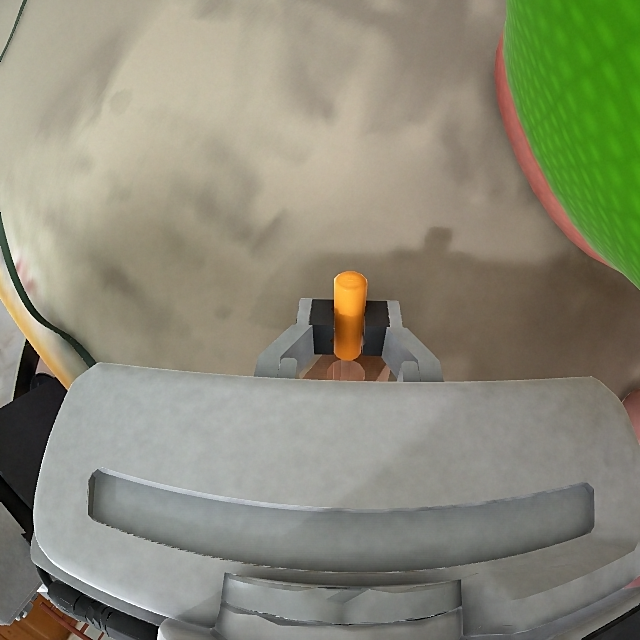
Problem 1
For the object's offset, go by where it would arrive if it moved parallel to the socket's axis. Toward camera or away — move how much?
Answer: 9 mm toward the camera.
